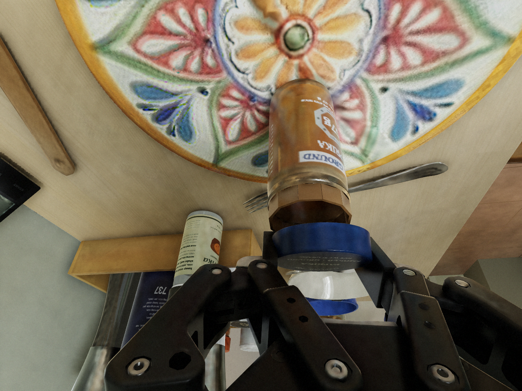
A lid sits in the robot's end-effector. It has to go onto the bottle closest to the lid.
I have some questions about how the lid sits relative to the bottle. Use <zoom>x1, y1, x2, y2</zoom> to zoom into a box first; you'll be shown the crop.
<zoom>240, 120, 440, 320</zoom>
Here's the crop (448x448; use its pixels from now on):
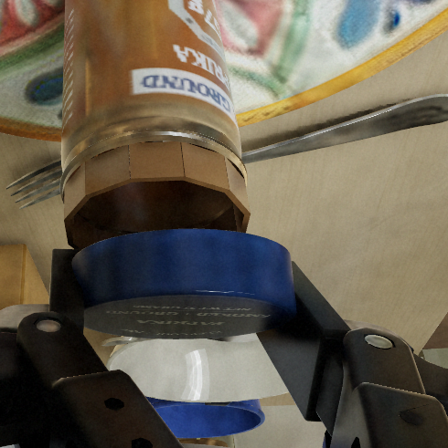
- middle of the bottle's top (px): [155, 230]
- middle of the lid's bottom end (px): [178, 263]
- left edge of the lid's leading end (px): [72, 266]
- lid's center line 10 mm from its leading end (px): [180, 305]
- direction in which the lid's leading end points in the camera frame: [0.03, -0.91, 0.42]
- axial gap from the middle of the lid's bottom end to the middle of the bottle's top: 7 mm
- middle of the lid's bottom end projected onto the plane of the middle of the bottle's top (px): [175, 237]
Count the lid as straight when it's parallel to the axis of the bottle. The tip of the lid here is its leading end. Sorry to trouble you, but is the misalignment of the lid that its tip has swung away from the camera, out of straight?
No
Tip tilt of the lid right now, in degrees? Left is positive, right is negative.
-2°
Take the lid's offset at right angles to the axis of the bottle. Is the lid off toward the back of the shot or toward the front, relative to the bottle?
Toward the back
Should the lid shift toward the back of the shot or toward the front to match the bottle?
Toward the front
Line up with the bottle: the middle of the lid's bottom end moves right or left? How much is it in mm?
left, 5 mm
